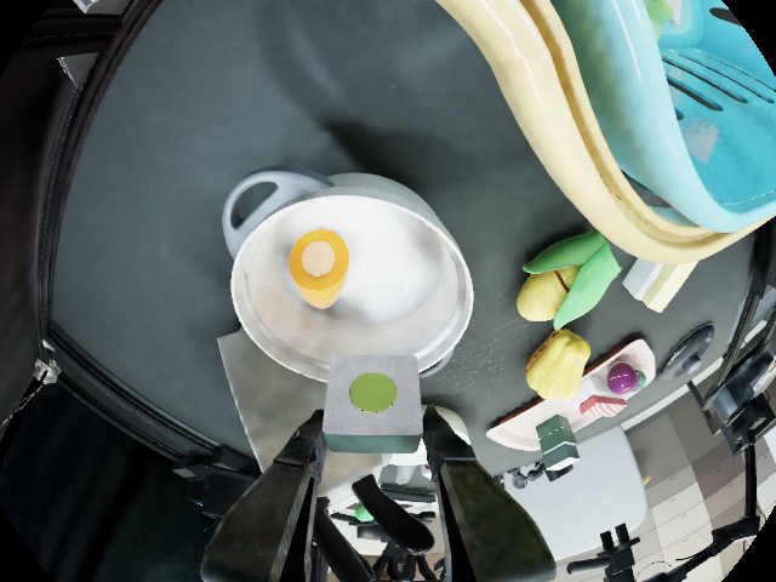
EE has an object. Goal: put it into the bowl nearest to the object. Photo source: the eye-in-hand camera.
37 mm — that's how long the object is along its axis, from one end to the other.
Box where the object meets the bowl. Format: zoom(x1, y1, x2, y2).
zoom(190, 50, 670, 530)
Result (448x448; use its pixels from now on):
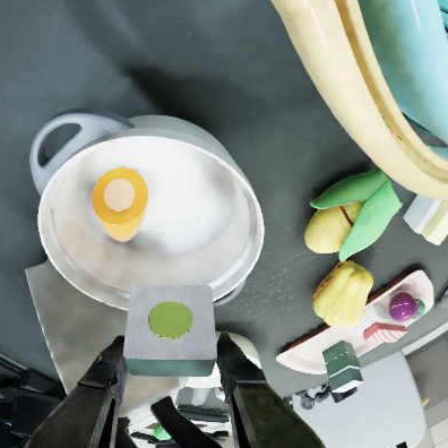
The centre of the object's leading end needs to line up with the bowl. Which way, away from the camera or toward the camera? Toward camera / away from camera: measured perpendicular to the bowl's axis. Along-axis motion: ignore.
toward
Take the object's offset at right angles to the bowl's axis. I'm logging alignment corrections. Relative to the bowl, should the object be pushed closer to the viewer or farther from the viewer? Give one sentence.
It should be pushed closer to the viewer.
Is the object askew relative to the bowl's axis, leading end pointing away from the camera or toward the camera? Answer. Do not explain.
toward
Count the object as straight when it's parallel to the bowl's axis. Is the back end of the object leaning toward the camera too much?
No
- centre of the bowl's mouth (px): [148, 247]
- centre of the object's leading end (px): [171, 297]
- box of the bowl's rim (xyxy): [41, 139, 261, 311]
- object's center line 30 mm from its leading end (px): [170, 354]
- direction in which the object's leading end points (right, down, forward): [-0.01, -0.65, 0.76]
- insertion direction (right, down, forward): [-0.01, -0.62, 0.79]
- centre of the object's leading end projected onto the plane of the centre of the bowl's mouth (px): [172, 267]
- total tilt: 2 degrees
